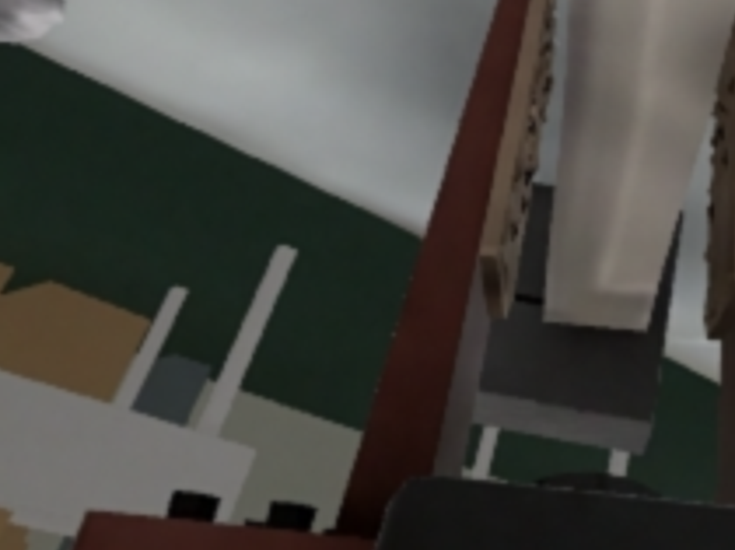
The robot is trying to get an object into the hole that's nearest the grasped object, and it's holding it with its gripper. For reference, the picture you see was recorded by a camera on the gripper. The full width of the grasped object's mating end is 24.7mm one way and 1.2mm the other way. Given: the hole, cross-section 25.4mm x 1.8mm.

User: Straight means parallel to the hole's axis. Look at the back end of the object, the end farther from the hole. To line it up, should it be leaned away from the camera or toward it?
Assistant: Toward it

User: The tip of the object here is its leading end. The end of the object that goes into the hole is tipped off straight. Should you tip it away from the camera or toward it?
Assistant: away

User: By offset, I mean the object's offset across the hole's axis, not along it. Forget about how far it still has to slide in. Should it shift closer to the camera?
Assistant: No

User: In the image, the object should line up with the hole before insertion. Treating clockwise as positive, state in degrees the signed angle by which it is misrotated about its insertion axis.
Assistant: -4°

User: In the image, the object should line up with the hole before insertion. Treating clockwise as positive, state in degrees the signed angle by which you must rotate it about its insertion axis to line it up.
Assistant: +4°

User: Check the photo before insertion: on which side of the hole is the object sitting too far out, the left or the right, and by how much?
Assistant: The right, 8 mm

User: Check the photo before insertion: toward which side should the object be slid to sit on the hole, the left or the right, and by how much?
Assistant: The left, 8 mm
